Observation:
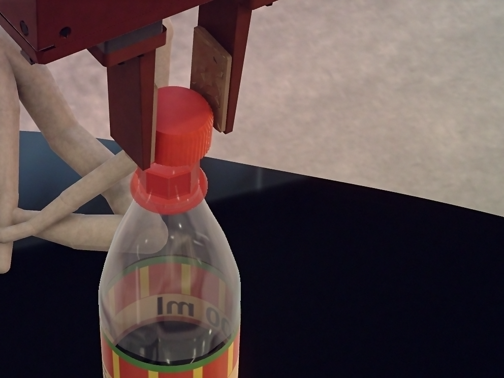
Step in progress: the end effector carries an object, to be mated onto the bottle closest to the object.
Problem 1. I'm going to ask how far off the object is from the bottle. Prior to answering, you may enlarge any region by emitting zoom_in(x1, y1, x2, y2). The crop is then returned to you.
zoom_in(110, 90, 230, 210)
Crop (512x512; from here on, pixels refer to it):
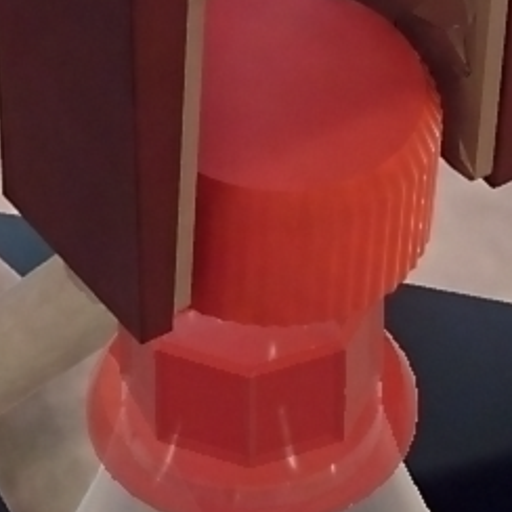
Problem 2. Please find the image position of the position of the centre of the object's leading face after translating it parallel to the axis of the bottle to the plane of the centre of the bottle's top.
(270, 300)
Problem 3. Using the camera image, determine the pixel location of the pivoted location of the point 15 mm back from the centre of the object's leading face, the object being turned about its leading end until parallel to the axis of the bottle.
(269, 89)
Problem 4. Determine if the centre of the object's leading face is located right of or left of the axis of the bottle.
Right
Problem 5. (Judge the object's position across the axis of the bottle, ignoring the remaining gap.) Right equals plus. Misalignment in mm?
1.9 mm
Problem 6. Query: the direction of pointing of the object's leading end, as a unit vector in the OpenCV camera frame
[-0.08, 0.68, 0.73]
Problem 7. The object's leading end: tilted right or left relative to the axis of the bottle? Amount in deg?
Left, 3 deg
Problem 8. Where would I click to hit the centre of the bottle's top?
(250, 282)
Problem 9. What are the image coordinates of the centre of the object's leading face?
(270, 208)
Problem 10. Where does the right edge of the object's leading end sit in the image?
(433, 213)
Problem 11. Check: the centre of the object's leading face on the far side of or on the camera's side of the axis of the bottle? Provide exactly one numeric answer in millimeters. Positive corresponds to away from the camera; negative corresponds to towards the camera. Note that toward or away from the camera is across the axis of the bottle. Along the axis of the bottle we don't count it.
-2.4
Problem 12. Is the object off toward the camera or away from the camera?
toward the camera
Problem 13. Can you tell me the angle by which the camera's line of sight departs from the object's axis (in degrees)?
45 deg
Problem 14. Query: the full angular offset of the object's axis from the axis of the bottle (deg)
3 deg
